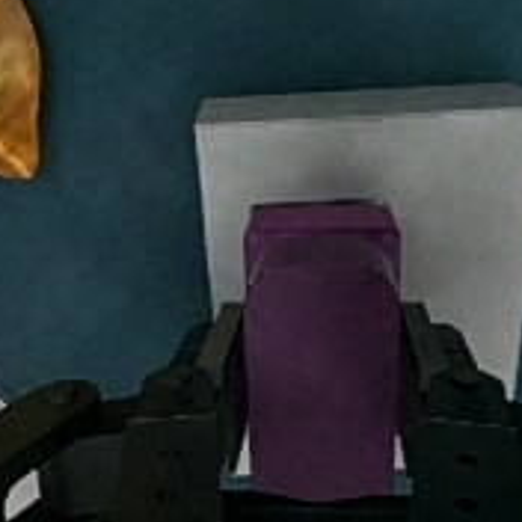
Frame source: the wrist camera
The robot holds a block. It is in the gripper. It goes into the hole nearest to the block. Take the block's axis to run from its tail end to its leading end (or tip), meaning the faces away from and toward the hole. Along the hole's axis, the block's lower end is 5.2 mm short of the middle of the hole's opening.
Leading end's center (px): (322, 334)
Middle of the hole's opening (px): (321, 324)
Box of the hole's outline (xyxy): [247, 197, 391, 430]
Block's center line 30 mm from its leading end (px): (321, 395)
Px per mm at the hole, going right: 4.1
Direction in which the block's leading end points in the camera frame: [0.08, -0.33, 0.94]
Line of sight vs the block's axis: 23.6 degrees
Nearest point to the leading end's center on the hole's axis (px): (323, 335)
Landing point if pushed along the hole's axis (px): (320, 323)

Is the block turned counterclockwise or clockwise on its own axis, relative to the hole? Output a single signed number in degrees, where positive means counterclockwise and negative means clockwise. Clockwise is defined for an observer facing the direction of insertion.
-0.9

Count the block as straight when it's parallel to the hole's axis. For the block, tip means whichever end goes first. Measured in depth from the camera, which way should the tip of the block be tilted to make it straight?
Toward the camera

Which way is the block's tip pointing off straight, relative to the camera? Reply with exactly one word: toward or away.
away

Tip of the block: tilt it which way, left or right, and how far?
3.6° to the left
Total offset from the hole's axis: 0 mm
